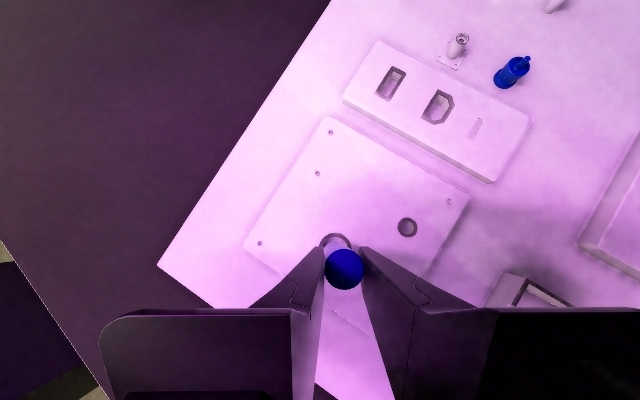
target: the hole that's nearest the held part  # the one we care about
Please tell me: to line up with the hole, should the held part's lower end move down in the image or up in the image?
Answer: Up

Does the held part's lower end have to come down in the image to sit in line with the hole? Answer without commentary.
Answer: No

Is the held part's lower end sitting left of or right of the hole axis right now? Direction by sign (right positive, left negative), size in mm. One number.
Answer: 0.6

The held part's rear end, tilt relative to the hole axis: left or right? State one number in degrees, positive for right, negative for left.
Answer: 5

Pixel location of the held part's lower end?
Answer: [335, 254]

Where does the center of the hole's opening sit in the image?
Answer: [335, 249]

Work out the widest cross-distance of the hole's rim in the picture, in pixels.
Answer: 27 px

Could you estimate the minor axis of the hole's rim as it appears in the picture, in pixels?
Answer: 25 px

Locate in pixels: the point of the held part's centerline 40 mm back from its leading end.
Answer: [342, 265]

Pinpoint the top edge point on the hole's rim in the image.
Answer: [334, 236]

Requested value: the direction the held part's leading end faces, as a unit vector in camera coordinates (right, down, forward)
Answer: [-0.01, 0.11, 0.99]

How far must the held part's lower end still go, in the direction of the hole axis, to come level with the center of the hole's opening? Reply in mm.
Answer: Can't tell exactly from nearly end-on: probably 0 to 17 mm. A look from the side would settle it.

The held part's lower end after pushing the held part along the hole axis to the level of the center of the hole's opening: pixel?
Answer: [335, 252]

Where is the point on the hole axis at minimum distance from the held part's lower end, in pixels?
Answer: [334, 252]

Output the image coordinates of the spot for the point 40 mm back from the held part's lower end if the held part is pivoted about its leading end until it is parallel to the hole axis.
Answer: [334, 266]
